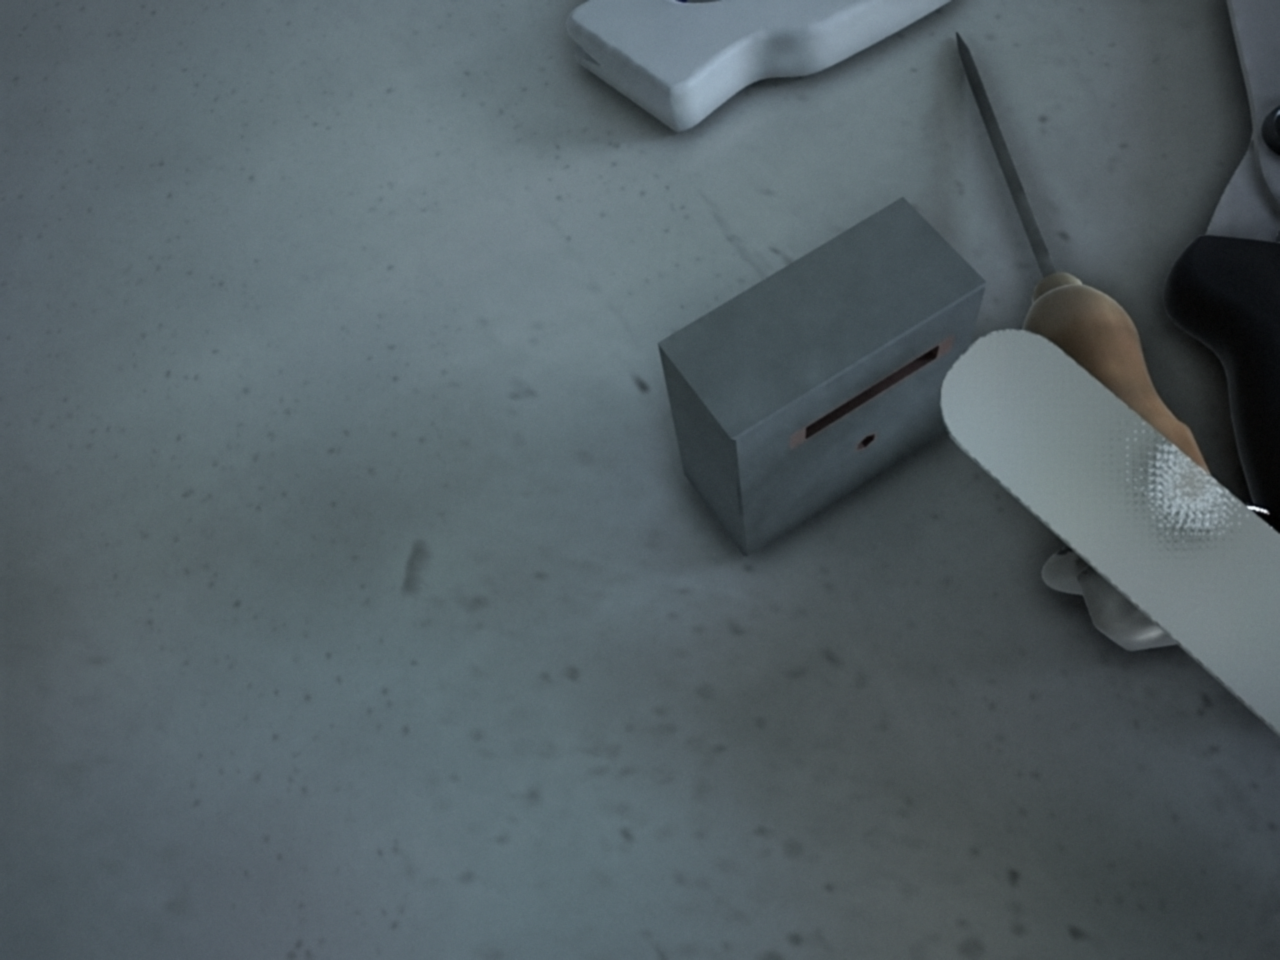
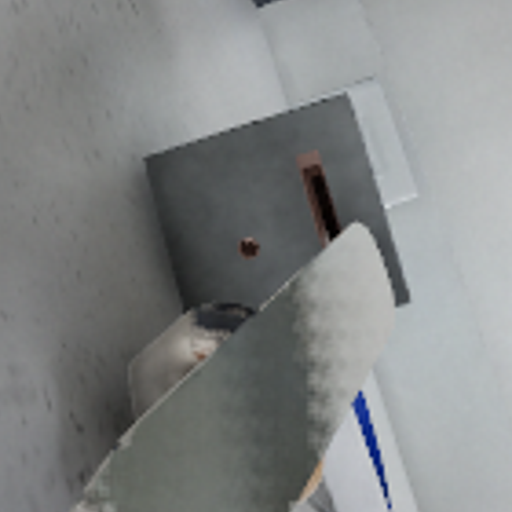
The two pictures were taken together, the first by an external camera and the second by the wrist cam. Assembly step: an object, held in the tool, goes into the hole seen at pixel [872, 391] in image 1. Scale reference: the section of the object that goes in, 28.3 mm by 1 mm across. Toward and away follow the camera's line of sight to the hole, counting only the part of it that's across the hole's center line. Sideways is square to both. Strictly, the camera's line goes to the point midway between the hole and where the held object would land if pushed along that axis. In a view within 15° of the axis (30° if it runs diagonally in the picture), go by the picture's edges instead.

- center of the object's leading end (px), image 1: [960, 355]
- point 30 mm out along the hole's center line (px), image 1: [969, 504]
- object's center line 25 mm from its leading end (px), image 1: [1062, 443]
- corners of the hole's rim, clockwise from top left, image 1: [805, 427], [939, 344], [936, 357], [805, 439]
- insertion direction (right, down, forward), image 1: [-0.52, -0.74, 0.42]
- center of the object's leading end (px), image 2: [381, 262]
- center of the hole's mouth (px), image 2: [327, 224]
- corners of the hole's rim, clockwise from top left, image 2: [300, 168], [319, 163], [354, 281], [335, 287]
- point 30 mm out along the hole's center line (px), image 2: [313, 217]
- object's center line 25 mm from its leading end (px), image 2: [357, 297]
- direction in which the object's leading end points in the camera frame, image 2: [0.29, -0.22, 0.93]
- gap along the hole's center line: 7.8 mm
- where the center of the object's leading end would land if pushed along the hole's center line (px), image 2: [383, 263]
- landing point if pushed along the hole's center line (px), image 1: [934, 327]

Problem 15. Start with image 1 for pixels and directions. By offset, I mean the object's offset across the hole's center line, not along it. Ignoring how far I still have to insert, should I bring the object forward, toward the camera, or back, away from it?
I should bring it back.

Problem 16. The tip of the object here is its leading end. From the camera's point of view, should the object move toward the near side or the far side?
Toward the far side.

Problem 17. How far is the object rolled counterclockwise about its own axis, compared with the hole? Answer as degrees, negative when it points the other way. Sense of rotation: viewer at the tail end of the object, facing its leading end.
+1

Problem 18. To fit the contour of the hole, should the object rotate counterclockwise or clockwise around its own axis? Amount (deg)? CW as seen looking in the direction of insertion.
1° clockwise

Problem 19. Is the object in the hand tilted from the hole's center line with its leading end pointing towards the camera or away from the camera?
towards

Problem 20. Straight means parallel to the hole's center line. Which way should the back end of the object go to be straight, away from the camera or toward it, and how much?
Toward the camera, 20 degrees.

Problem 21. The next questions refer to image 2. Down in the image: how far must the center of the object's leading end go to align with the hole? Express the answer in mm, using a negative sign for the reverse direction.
-10.1

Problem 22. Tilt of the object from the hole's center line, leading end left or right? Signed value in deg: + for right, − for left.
+10

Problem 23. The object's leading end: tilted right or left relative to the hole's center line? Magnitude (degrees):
10° right
